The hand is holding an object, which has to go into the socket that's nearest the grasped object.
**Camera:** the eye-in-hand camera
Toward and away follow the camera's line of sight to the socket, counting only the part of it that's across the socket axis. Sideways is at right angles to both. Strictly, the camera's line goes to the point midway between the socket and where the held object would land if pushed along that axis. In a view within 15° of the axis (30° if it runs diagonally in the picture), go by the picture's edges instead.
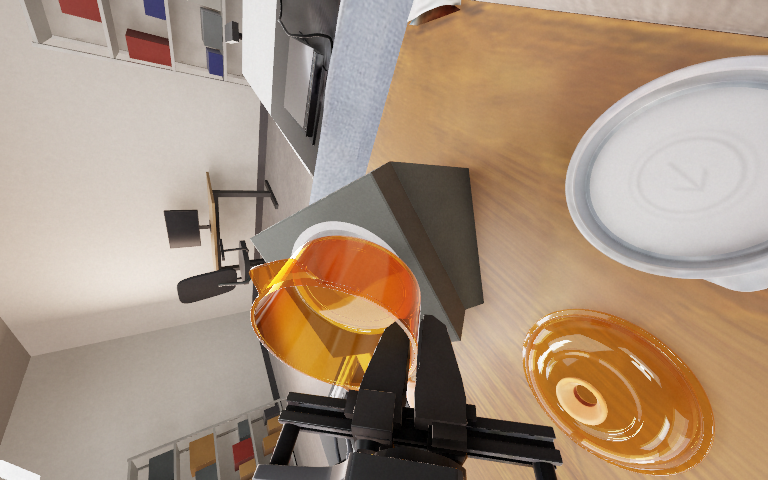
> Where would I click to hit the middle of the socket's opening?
[347, 283]

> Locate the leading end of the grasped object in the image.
[353, 287]

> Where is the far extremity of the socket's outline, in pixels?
[324, 313]

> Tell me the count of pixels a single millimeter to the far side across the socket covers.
1.0

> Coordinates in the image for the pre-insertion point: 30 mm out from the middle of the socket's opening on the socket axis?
[325, 310]

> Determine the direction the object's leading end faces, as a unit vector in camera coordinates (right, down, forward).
[0.19, -0.58, 0.79]

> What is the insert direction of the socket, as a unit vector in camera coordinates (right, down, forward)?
[0.34, -0.43, 0.83]

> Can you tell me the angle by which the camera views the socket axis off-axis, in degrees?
45°

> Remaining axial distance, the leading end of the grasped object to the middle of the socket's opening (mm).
22 mm

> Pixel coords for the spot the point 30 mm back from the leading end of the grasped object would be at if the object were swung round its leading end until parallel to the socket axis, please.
[328, 321]

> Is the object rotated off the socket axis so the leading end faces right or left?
Left

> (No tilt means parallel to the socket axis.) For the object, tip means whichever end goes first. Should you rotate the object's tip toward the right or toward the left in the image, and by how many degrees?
Toward the right, 12°

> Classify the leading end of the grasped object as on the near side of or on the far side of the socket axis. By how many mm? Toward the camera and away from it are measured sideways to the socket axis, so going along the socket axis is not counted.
Near side, 22 mm

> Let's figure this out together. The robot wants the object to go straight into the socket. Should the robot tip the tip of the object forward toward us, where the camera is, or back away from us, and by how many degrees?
Back away from us, 3 degrees.

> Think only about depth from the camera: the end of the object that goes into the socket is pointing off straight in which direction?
Toward the camera

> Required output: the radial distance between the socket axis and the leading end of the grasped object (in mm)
22 mm
